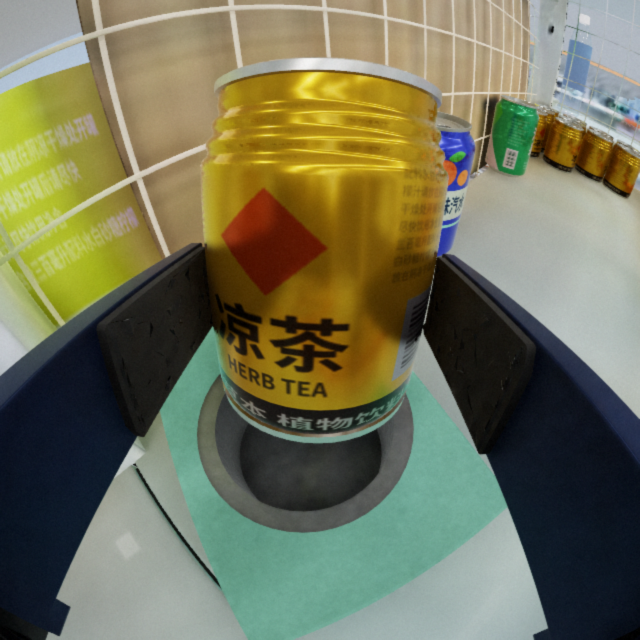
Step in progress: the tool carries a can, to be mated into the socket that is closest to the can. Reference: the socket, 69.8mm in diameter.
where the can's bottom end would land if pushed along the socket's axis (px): (317, 394)
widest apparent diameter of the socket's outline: 179 px
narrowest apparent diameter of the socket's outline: 163 px
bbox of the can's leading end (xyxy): [223, 326, 405, 442]
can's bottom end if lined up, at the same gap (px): (298, 401)
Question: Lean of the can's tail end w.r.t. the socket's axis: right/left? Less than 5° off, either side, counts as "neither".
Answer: right
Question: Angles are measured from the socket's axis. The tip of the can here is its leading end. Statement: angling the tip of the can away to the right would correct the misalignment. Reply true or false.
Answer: true
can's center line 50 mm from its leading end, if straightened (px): (303, 261)
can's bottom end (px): (315, 372)
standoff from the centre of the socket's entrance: 17.2 mm
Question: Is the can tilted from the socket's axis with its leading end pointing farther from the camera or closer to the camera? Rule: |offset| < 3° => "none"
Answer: closer
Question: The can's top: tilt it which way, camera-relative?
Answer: Toward the camera.
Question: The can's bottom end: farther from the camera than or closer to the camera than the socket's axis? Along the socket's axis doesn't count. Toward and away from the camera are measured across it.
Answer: farther
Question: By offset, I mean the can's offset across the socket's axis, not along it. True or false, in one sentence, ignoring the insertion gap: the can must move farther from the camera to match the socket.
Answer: False, it must not move farther from the camera.
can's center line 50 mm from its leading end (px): (321, 231)
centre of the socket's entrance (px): (302, 420)
